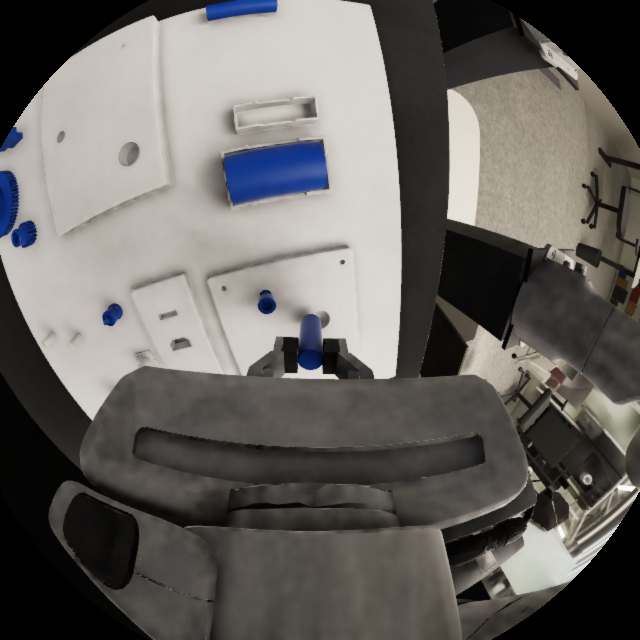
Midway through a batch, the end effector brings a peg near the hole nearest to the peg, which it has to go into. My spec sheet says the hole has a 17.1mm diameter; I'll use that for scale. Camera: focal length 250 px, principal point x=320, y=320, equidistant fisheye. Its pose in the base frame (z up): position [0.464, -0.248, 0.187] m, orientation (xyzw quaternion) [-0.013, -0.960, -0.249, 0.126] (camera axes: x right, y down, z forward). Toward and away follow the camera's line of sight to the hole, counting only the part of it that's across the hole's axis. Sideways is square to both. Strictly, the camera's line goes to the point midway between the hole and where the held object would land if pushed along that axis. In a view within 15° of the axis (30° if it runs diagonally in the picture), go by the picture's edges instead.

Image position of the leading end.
x=310, y=322
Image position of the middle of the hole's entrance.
x=319, y=320
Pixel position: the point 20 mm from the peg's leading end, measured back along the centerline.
x=310, y=336
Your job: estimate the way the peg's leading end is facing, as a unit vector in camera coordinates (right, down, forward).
[-0.03, -0.46, 0.89]
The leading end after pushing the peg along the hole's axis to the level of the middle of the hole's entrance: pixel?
x=308, y=318
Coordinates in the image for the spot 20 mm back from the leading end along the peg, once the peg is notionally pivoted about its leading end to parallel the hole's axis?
x=316, y=336
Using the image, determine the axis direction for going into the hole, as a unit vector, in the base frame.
[0.00, 0.00, -1.00]
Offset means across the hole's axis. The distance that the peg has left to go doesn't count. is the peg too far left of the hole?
yes
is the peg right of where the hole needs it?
no
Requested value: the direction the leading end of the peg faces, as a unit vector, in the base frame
[-0.22, 0.03, -0.97]
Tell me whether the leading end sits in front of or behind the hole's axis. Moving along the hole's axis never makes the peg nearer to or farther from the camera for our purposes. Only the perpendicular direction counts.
In front
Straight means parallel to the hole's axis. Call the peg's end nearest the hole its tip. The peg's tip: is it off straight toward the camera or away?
Away, by 7°.
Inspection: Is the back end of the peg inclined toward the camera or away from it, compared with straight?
The back end is inclined 7° toward the camera.
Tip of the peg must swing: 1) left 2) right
1
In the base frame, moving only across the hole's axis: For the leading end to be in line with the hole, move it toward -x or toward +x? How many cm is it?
0.9 cm -x
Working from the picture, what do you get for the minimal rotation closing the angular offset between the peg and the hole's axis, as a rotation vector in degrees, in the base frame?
[-2, -13, 0]
